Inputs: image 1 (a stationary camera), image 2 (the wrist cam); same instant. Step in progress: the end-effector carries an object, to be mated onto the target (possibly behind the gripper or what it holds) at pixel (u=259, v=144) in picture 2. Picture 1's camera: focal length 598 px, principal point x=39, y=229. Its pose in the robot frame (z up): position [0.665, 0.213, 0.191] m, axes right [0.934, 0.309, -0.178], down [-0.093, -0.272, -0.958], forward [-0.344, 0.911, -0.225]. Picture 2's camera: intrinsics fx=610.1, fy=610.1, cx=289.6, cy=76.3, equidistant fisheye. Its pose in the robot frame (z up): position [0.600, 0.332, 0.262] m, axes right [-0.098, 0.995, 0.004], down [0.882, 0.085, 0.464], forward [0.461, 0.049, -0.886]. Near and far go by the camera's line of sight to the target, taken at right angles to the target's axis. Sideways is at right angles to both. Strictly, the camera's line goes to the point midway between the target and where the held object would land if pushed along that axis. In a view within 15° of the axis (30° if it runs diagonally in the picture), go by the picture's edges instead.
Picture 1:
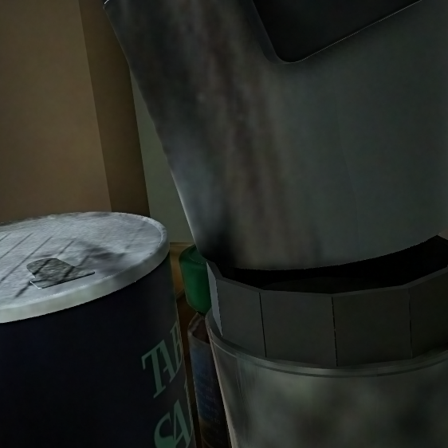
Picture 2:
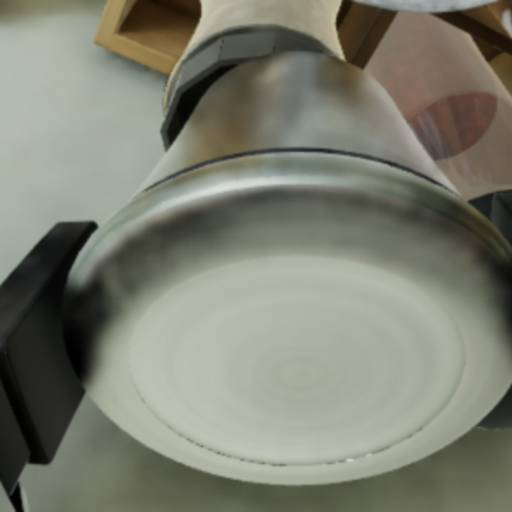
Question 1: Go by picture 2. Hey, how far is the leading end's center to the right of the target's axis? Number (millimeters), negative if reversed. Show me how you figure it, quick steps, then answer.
Leading end at x=296, y=154, target at x=259, y=144
Gap along the axis ≈ 3.4 mm
Pushed straight on, it lands at x=296, y=145
Its miss has a component of 36.8 px to the right
Scale that way ≈ 4.55 px/mm
Offset = 36.8 / 4.55 = 8.1 mm
Answer: 8.1

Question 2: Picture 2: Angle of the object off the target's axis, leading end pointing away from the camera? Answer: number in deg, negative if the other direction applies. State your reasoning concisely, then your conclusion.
Leading end at x=296, y=154
50 mm back along its center line: x=296, y=322
If it were straight, that would be at x=300, y=341
The difference has a component of 17.5 px nearer to the camera
At about 4.06 px/mm, that's 17.5 / 4.06 = 4.3 mm
Its rear end leans asin(4.3 / 50) = 5° that way, so its leading end points further from the camera
Answer: 5

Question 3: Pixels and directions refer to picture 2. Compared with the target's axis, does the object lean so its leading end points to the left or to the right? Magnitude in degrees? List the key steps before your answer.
Leading end at x=296, y=154
50 mm back along its center line: x=296, y=322
If it were straight, that would be at x=300, y=341
The difference has a component of 4.4 px to the left
At about 6.72 px/mm, that's 4.4 / 6.72 = 0.7 mm
Its rear end leans asin(0.7 / 50) = 1° that way, so its leading end points to the right
Answer: Right, 1°
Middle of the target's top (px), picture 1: x=323, y=254
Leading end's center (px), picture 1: x=315, y=226
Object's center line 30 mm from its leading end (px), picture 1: x=289, y=79
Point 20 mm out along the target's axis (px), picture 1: x=316, y=151
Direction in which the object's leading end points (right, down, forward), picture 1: [0.26, 0.94, 0.21]
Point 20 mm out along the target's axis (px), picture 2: x=255, y=202
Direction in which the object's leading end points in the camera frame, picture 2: [0.01, -0.39, 0.92]
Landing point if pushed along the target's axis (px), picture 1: x=316, y=242
